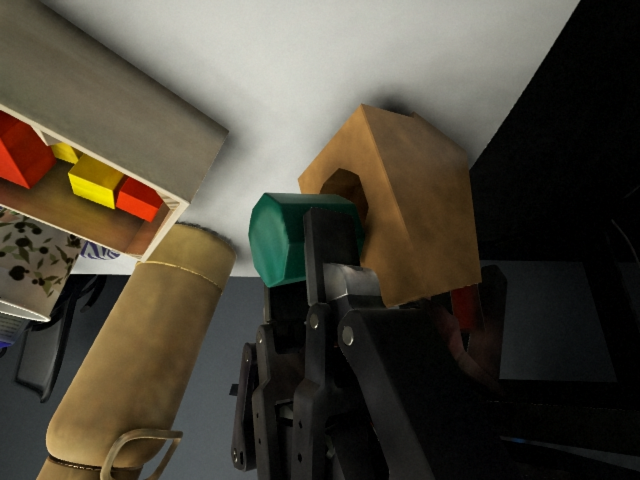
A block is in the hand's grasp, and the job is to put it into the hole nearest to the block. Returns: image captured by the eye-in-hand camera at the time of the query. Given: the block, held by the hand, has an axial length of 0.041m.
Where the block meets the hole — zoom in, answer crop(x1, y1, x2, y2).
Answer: crop(230, 140, 440, 350)
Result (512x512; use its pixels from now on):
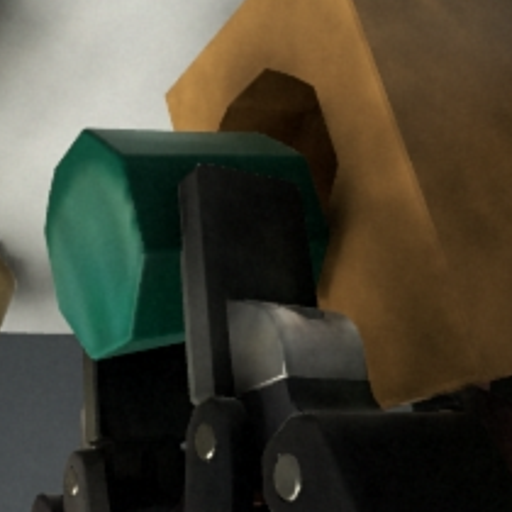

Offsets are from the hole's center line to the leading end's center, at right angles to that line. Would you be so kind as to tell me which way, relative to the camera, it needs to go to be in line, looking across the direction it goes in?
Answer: Away from the camera

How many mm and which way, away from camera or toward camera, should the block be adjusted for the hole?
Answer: 3.0 mm away from the camera.
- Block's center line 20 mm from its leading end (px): x=183, y=238

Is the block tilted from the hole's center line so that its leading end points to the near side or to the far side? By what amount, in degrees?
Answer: 0°
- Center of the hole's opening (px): x=266, y=168
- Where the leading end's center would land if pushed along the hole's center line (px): x=276, y=231

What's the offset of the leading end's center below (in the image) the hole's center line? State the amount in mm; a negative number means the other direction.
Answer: 13.6

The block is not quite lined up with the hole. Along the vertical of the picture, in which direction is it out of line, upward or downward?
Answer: Downward
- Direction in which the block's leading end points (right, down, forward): [0.82, -0.06, 0.57]
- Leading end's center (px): x=264, y=232
